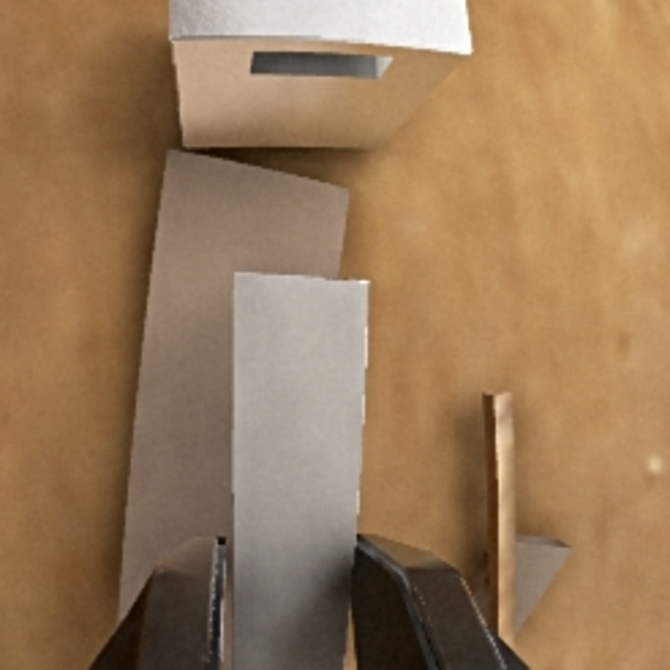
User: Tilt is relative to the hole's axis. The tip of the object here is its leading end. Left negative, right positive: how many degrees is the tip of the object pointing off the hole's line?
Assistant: 3°

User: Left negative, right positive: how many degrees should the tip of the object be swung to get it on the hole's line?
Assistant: -3°

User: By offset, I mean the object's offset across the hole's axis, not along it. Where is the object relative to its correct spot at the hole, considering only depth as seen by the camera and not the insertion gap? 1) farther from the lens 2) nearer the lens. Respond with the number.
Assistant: 2

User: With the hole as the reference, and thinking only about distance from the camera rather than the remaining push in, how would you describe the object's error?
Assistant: Closer to the camera than the target

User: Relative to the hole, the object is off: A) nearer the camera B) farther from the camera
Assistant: A

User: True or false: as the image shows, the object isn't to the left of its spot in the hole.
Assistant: False

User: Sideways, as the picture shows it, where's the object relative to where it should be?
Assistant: Too far left

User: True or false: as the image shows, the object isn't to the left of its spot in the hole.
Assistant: False
